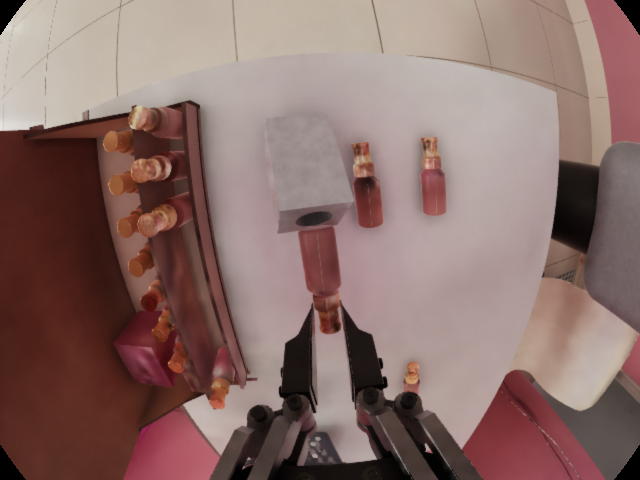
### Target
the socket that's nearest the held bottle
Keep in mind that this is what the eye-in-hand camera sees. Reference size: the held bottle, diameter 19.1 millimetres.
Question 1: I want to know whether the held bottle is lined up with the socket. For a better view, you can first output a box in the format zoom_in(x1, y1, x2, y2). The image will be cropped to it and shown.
zoom_in(220, 140, 430, 350)
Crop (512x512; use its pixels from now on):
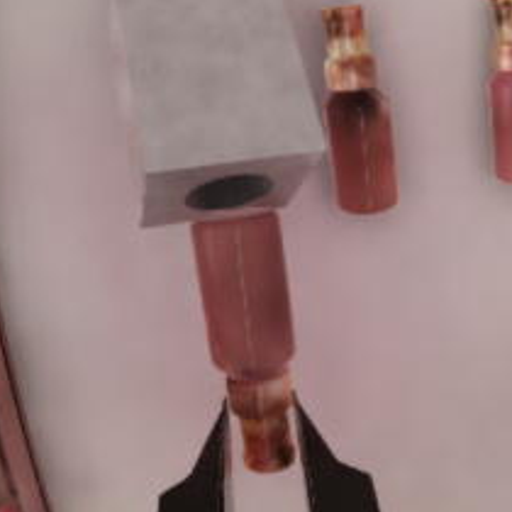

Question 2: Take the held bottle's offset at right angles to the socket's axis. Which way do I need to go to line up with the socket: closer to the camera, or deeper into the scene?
Deeper into the scene.

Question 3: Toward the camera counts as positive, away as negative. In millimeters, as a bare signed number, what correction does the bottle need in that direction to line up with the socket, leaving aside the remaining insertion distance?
-4.4

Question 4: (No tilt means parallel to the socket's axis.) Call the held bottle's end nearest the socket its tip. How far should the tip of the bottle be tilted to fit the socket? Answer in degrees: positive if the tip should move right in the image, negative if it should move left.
-4°

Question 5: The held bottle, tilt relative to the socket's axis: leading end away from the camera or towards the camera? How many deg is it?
towards, 25 degrees
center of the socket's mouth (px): (229, 193)
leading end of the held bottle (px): (233, 212)
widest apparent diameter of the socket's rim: 93 px
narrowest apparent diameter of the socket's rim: 31 px
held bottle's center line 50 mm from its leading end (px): (265, 428)
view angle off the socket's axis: 71 degrees
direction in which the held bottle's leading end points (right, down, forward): [-0.14, -0.97, -0.19]
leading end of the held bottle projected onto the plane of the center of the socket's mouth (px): (227, 186)
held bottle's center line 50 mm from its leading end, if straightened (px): (286, 453)
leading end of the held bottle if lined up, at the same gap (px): (234, 218)
